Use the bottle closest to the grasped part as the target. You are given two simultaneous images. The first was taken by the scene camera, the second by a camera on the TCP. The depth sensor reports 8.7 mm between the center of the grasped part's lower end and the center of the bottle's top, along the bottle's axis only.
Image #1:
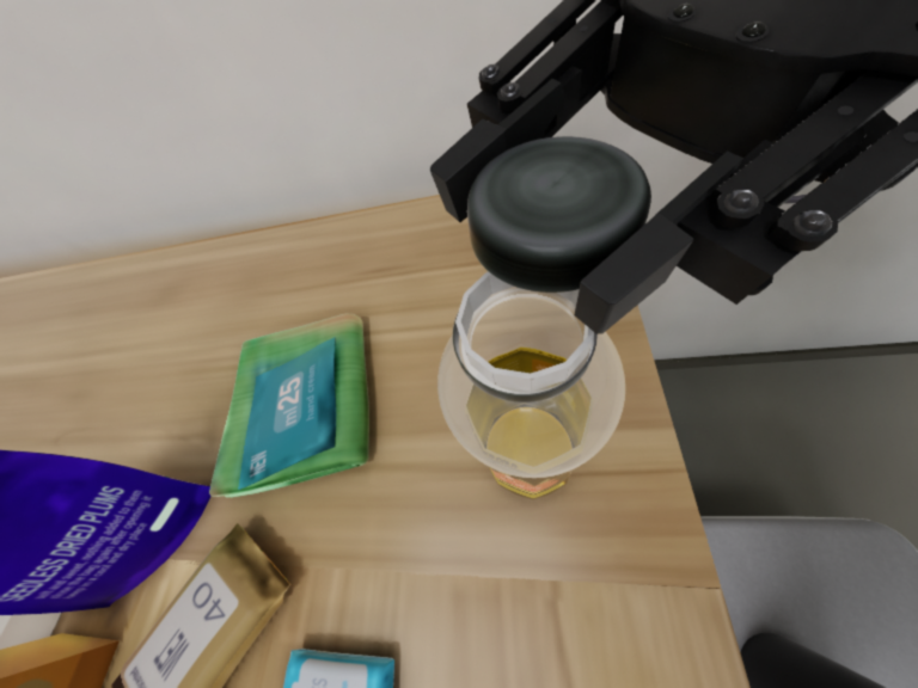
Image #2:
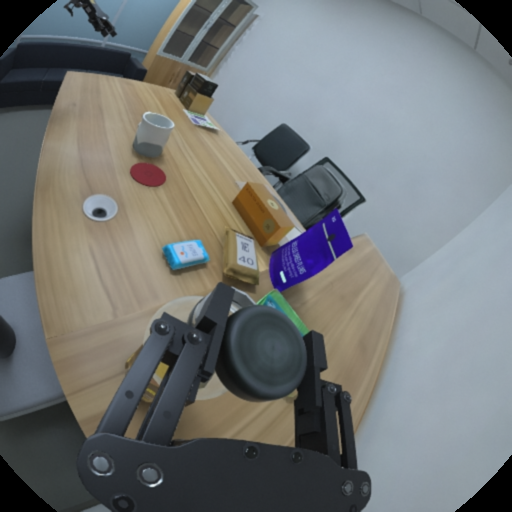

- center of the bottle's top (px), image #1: [523, 314]
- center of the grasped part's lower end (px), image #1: [550, 228]
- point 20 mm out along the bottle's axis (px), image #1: [521, 261]
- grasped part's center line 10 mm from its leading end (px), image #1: [554, 194]
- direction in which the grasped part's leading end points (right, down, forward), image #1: [0.16, 0.46, 0.87]
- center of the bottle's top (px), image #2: [235, 317]
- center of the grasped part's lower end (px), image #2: [255, 355]
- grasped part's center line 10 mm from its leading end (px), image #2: [268, 350]
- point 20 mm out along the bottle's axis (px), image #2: [258, 300]
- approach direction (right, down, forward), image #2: [-0.57, 0.56, 0.60]
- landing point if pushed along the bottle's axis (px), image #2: [244, 360]
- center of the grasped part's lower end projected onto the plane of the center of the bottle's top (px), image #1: [548, 252]
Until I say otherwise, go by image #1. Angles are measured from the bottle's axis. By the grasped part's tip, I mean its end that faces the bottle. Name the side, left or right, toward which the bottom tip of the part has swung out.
left
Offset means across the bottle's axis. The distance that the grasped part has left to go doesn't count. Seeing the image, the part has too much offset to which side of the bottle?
The right
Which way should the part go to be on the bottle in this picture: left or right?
left
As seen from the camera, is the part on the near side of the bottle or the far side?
far
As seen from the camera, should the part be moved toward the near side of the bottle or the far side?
near
